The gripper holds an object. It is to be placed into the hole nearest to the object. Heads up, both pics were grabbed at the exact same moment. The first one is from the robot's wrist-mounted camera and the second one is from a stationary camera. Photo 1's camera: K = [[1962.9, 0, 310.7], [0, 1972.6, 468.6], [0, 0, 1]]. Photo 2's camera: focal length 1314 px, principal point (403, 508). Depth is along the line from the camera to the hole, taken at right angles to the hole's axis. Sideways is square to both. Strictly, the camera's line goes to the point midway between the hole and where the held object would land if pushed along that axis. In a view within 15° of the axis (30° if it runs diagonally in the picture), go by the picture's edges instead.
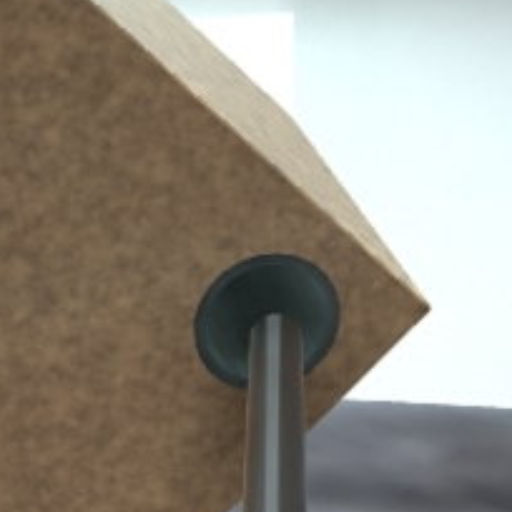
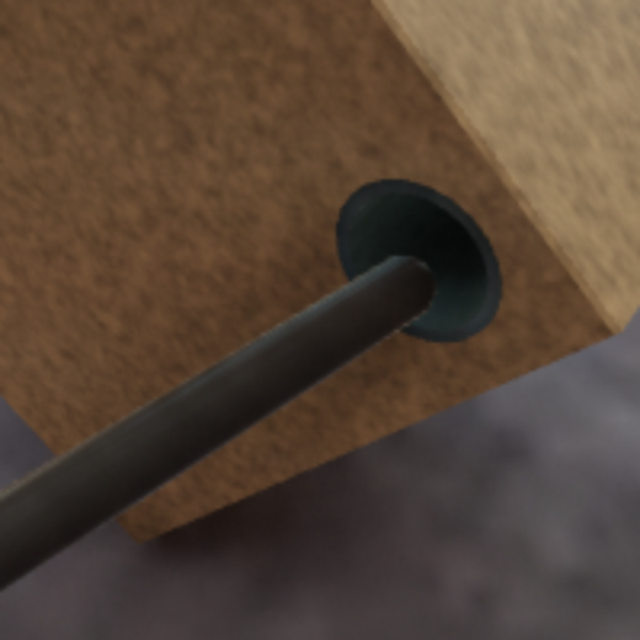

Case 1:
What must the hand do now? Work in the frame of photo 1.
Swing the object's tail end 13 deg right and 7 deg away from the camera, pivoting on its leading end. Then guide it straight in.
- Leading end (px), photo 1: (276, 331)
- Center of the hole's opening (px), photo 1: (267, 323)
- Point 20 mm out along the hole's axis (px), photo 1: (341, 454)
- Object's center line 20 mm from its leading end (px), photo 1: (275, 465)
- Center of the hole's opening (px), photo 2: (416, 264)
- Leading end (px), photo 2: (418, 278)
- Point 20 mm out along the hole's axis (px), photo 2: (238, 464)
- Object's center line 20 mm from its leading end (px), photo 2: (164, 438)
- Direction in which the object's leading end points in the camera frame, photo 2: [0.69, -0.52, 0.51]
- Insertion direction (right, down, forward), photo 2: [0.47, -0.64, 0.61]
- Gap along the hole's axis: 0.7 mm
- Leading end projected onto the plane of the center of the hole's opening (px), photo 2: (424, 272)
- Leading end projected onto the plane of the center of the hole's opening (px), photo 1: (274, 327)
